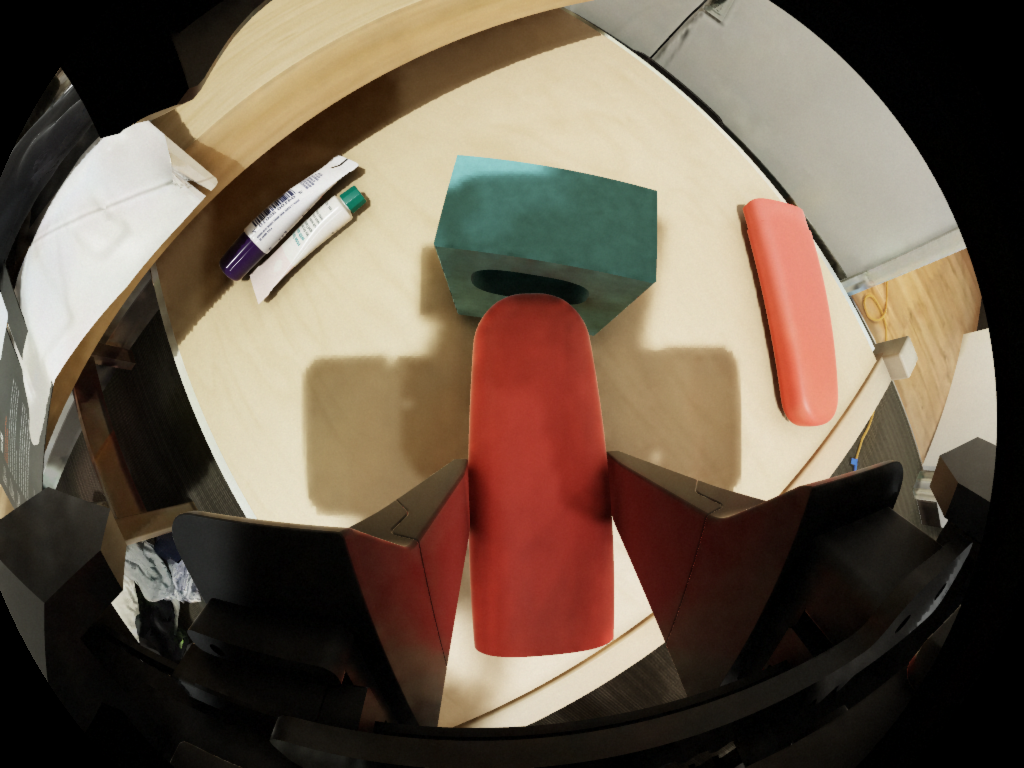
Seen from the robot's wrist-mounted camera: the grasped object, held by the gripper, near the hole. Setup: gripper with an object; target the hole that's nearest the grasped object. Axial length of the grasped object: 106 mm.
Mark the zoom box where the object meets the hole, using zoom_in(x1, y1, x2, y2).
zoom_in(190, 220, 720, 750)
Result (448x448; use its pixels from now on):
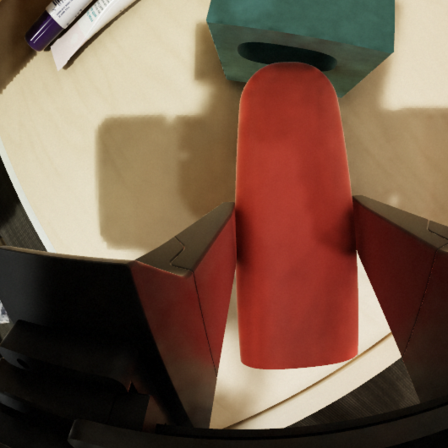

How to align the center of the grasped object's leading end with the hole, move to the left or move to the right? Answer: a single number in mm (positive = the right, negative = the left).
-0.3

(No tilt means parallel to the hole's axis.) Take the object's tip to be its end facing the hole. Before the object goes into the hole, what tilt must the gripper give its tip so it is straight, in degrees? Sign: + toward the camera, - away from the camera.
+4°

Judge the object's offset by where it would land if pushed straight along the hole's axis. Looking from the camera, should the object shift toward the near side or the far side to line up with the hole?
Near side

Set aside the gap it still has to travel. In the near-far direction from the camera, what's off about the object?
It's too far from the camera.
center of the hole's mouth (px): (287, 57)
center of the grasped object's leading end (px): (286, 66)
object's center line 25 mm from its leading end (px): (290, 133)
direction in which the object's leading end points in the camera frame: [-0.04, -0.98, 0.17]
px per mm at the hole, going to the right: 2.8
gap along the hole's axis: 2.6 mm
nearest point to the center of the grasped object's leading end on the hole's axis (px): (286, 64)
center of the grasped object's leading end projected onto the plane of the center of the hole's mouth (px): (287, 59)
